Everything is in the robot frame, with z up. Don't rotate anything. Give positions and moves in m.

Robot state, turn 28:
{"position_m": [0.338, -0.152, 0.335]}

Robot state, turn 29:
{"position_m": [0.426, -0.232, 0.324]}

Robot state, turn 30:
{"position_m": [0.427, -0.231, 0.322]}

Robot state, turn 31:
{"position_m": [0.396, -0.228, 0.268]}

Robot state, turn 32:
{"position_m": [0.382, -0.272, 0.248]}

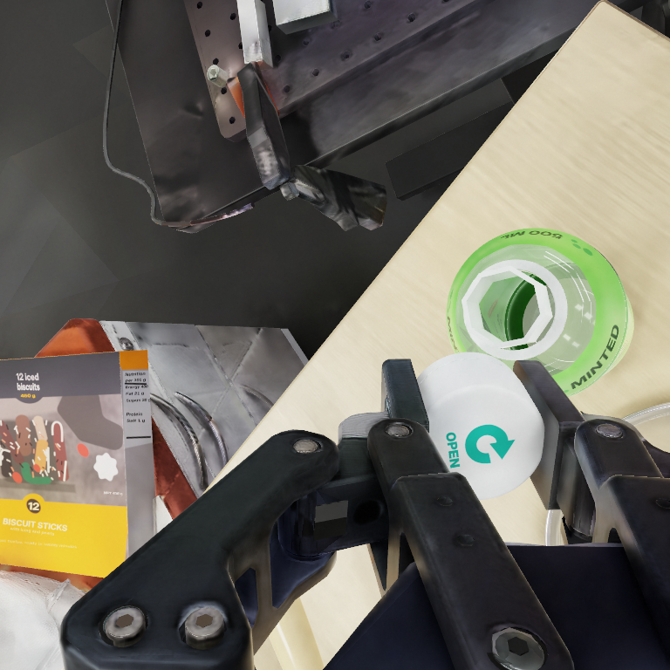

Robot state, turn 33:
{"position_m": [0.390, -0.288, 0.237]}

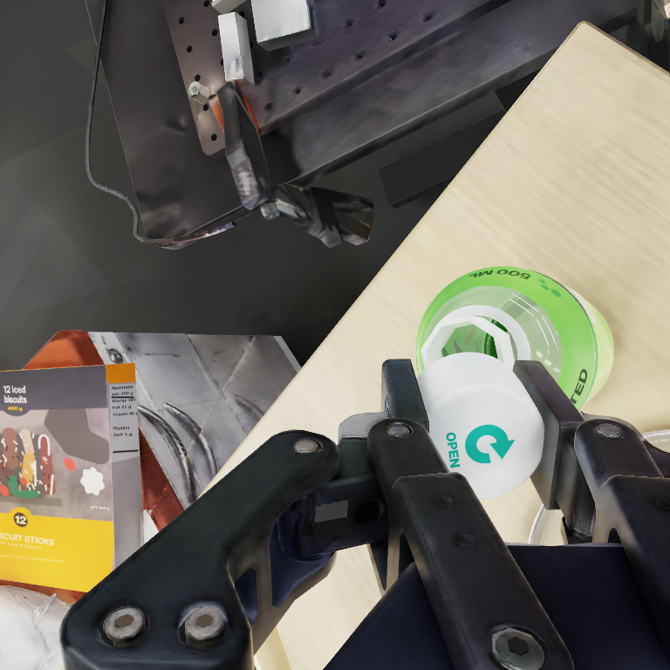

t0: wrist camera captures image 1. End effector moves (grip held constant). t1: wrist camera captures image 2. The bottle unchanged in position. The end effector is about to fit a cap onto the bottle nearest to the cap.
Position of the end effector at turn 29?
[0.426, -0.232, 0.324]

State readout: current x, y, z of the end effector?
[0.390, -0.288, 0.237]
